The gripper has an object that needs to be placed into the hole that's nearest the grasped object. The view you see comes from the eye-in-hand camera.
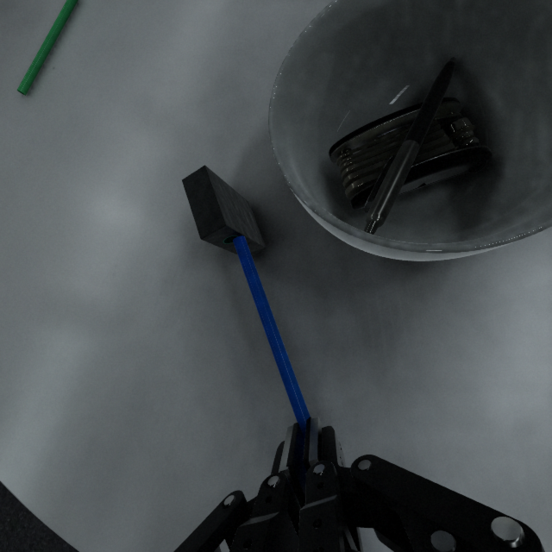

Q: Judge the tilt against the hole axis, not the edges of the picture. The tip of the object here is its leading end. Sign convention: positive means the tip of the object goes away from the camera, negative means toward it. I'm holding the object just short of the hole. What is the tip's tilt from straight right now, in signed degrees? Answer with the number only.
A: -4
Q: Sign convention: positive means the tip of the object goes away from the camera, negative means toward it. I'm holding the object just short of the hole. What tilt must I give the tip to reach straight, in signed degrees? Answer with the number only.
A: 4
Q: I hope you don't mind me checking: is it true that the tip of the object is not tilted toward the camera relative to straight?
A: No
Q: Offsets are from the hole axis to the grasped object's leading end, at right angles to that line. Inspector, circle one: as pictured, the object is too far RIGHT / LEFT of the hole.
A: Right
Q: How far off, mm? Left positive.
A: -5.0 mm
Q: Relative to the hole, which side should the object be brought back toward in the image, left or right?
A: Left
